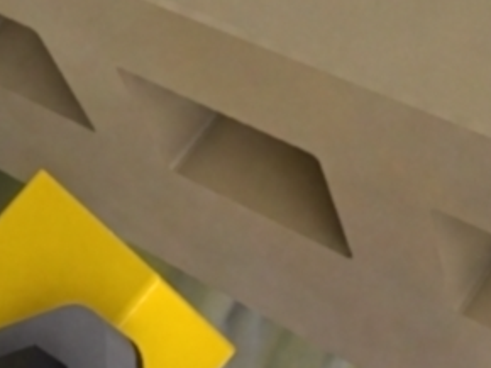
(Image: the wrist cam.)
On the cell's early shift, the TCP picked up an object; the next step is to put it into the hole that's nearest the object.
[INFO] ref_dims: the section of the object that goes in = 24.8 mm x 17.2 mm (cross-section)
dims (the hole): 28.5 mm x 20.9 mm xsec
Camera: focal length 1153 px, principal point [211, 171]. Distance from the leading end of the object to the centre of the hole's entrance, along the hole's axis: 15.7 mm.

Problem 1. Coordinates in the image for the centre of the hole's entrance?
[234, 163]

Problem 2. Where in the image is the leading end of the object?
[137, 257]

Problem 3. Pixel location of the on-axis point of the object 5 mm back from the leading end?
[105, 291]

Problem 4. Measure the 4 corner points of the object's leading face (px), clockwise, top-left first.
[38, 166], [161, 278], [239, 352], [118, 240]

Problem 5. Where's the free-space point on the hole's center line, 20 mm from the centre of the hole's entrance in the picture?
[126, 300]

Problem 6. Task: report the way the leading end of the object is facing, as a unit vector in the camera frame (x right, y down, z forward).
[0.68, -0.73, 0.10]

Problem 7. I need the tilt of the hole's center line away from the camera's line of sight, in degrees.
70 degrees

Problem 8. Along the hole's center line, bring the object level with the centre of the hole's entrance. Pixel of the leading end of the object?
[222, 150]

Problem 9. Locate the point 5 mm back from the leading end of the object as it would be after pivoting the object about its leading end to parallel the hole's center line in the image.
[108, 293]

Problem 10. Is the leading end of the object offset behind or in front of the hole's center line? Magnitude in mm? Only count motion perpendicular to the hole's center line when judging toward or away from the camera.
in front, 0.7 mm

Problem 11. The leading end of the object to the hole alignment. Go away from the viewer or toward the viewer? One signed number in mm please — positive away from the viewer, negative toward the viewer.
0.7

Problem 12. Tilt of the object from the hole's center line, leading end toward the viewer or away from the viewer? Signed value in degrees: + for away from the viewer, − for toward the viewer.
-13

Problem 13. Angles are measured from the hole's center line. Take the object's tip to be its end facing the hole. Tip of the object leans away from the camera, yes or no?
No

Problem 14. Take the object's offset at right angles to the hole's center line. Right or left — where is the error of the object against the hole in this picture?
Left

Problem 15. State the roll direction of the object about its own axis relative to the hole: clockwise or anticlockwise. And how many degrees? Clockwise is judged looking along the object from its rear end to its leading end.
anticlockwise, 9 degrees

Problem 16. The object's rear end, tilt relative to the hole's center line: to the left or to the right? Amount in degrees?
left, 4 degrees

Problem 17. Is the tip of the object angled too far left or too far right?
Too far right
